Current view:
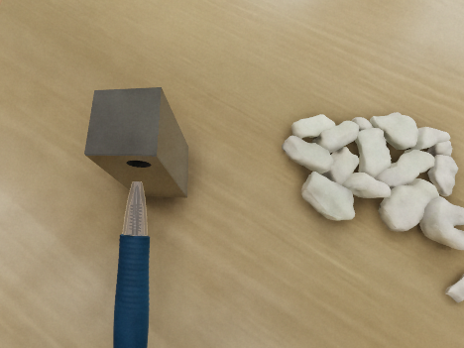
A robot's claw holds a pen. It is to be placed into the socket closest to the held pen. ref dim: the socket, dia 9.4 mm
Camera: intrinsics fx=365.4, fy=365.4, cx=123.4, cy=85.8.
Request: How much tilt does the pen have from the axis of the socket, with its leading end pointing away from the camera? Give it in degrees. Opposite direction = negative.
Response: -9
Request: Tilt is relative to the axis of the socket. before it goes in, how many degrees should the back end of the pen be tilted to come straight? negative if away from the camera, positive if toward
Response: +9°
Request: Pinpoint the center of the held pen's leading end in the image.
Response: (137, 181)
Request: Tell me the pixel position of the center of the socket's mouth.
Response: (138, 164)
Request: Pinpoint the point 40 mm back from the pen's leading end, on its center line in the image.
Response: (133, 304)
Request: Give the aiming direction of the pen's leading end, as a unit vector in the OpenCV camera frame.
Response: [0.05, -0.95, 0.30]
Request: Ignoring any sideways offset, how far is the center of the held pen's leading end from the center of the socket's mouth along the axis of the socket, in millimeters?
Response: 6.5 mm
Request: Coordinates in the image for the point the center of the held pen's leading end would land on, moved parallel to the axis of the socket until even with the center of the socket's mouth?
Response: (138, 164)
